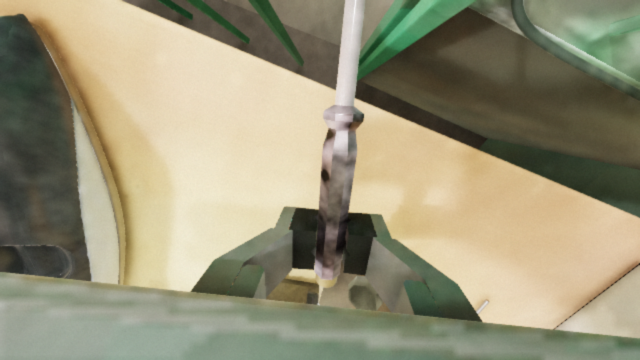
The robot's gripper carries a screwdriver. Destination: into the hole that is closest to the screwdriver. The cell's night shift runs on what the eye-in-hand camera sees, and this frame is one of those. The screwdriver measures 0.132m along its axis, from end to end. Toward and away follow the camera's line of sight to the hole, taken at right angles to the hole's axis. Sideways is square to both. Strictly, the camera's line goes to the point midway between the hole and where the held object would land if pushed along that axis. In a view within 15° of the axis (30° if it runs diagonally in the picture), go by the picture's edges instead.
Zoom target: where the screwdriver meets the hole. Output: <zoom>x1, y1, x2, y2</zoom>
<zoom>240, 160, 440, 360</zoom>
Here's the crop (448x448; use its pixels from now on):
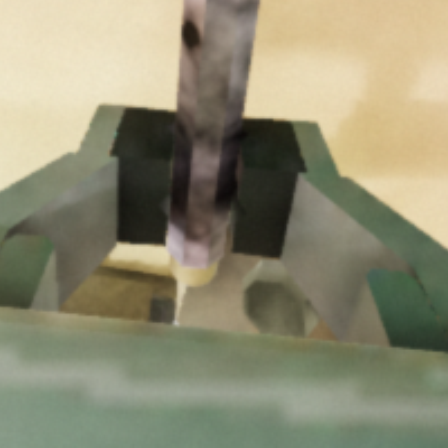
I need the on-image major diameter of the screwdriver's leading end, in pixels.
49
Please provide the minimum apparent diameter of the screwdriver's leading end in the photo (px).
42
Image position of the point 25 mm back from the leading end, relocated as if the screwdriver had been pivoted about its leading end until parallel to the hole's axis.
[197, 210]
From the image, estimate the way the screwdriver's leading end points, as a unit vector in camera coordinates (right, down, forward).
[-0.06, 0.91, 0.41]
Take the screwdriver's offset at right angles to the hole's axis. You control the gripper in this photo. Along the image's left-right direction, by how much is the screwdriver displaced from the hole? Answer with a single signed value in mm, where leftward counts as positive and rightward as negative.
+18.3 mm
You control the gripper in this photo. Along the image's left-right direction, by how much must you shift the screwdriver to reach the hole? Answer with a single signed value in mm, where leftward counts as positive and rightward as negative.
-18.3 mm
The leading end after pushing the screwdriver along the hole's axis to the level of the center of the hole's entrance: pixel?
[192, 269]
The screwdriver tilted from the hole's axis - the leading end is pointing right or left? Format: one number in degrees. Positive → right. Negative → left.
5
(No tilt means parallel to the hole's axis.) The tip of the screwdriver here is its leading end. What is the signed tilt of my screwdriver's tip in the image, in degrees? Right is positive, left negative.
5°
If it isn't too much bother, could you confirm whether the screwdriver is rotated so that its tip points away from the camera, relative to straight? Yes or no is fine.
No
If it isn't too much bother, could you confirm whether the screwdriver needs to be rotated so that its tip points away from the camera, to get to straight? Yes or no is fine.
Yes
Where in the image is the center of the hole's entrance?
[280, 299]
